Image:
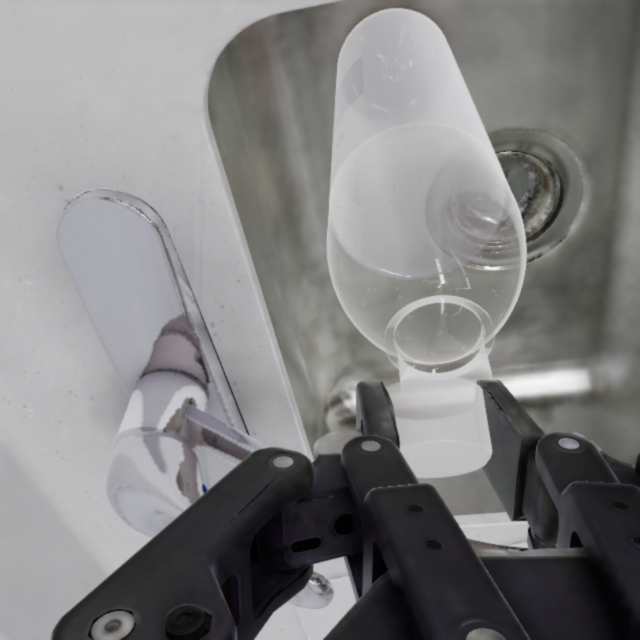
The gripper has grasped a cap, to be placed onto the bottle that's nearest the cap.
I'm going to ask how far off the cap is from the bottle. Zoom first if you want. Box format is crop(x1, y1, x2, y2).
crop(270, 220, 540, 490)
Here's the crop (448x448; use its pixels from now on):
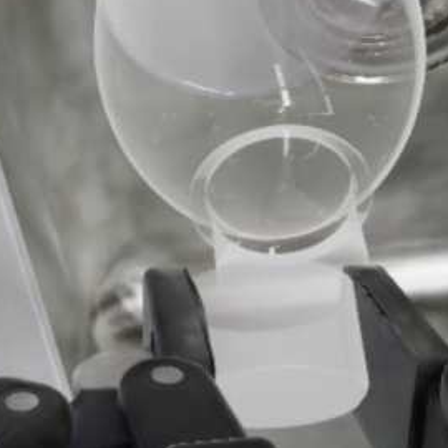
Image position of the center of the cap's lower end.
[263, 297]
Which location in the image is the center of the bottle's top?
[281, 203]
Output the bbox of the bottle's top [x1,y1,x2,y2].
[189, 131, 373, 267]
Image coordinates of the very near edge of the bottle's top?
[271, 133]
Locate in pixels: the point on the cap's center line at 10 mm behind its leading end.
[269, 354]
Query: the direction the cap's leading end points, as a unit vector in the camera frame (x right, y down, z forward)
[-0.01, -0.85, 0.52]
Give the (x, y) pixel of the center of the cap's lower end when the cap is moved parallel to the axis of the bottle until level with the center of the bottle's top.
[251, 207]
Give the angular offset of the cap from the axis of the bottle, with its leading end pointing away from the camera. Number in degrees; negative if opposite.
-19
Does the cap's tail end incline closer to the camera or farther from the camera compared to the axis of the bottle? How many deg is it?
19° farther
